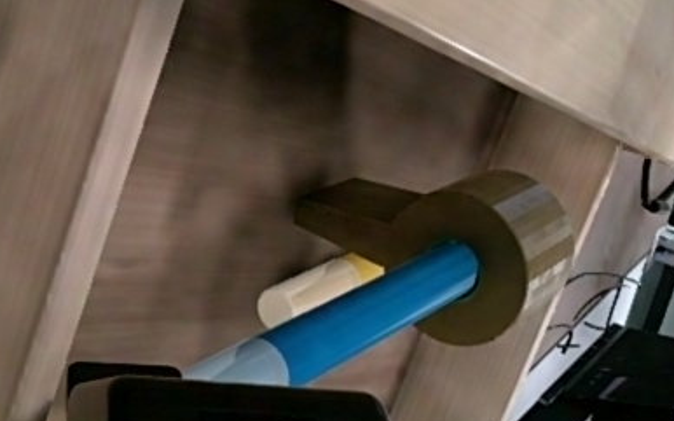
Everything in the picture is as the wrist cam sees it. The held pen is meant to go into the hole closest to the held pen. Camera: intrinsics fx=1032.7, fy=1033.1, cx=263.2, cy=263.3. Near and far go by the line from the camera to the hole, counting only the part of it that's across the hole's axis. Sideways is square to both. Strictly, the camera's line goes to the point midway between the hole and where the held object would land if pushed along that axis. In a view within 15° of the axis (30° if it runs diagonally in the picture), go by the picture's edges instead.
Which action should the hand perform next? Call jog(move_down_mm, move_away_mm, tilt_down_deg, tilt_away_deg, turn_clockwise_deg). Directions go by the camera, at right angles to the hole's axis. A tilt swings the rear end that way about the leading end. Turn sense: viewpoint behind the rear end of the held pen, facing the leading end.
jog(0.3, 4.7, 1, -1, 0)
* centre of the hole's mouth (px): (451, 270)
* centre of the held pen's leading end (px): (458, 265)
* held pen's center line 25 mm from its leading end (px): (414, 288)
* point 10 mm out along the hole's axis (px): (435, 279)
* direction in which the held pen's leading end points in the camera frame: [0.61, -0.25, 0.75]

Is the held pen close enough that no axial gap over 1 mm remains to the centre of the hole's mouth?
no
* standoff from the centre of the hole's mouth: 2.8 mm
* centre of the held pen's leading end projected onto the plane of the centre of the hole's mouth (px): (463, 262)
